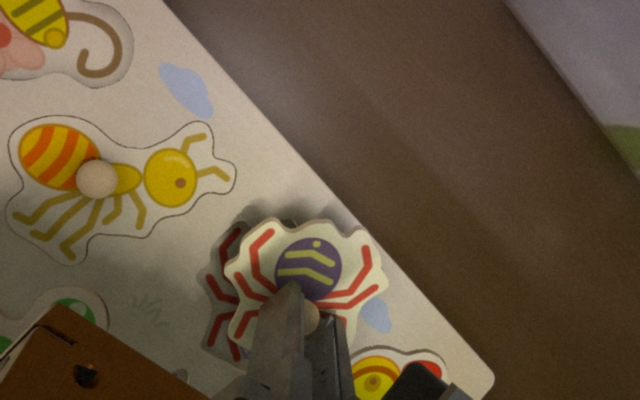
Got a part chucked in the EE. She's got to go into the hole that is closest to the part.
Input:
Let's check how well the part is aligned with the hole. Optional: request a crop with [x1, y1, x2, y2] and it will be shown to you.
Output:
[130, 80, 450, 400]
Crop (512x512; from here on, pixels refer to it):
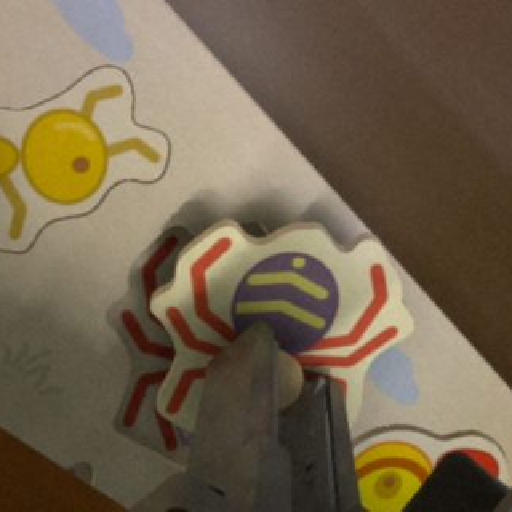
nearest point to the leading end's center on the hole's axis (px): [246, 368]
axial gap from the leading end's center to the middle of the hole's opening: 0.0161 m
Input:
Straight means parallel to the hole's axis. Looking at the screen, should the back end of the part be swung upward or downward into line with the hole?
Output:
upward
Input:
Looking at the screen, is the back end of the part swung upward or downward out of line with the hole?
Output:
downward
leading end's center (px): [278, 336]
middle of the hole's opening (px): [228, 344]
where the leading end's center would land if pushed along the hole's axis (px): [258, 314]
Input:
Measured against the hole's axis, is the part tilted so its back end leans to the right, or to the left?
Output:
left
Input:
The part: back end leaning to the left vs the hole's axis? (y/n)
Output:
yes
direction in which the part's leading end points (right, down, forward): [-0.08, -0.43, 0.90]
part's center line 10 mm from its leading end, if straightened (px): [292, 350]
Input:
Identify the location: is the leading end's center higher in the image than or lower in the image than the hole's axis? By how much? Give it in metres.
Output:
0.0068 m higher
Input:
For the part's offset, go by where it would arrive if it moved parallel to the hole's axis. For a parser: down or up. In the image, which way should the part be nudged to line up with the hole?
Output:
down
